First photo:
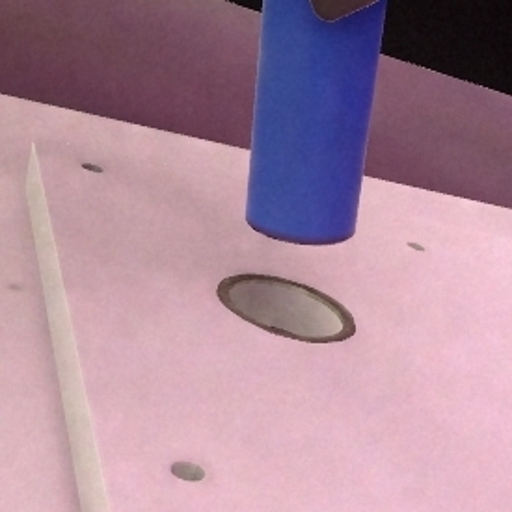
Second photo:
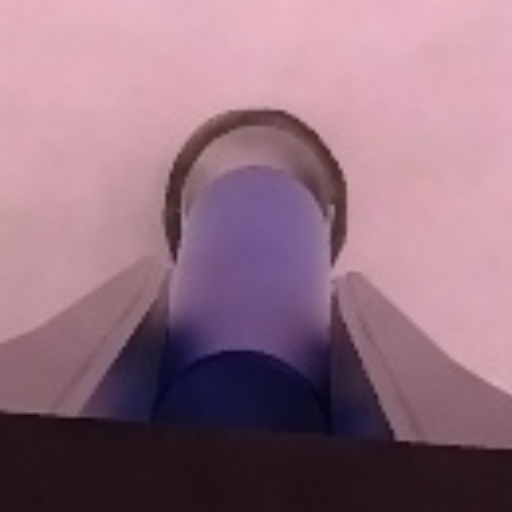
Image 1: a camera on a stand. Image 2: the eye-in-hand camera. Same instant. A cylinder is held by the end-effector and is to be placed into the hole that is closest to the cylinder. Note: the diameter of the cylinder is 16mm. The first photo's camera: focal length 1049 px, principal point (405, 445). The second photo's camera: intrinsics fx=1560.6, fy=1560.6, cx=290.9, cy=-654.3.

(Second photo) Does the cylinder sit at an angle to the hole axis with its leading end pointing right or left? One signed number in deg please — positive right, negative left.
1.2

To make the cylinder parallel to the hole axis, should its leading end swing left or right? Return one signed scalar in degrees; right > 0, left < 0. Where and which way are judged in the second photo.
-1.2

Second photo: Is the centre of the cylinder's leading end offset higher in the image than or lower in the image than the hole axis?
Lower

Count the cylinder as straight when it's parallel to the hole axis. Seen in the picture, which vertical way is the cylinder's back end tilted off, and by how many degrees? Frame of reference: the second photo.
Down, 9.9°

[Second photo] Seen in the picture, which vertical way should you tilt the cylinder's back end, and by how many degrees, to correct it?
Up, 9.9°

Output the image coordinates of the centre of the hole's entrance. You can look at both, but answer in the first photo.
(287, 307)

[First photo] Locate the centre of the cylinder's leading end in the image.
(300, 227)

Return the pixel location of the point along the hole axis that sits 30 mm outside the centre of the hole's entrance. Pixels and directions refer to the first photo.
(346, 114)

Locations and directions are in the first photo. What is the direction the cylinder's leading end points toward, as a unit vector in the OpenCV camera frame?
[-0.15, 0.86, 0.49]

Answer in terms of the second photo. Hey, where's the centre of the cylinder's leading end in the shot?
(255, 243)

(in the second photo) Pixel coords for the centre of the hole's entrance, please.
(256, 210)

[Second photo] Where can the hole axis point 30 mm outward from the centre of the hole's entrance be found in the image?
(256, 252)

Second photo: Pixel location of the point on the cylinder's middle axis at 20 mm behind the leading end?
(250, 317)

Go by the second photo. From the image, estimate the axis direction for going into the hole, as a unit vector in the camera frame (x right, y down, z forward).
[-0.02, 0.37, 0.93]

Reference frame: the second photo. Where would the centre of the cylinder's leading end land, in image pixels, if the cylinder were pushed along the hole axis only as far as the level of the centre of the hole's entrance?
(255, 226)

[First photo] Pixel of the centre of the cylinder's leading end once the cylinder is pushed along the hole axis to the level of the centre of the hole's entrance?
(276, 304)
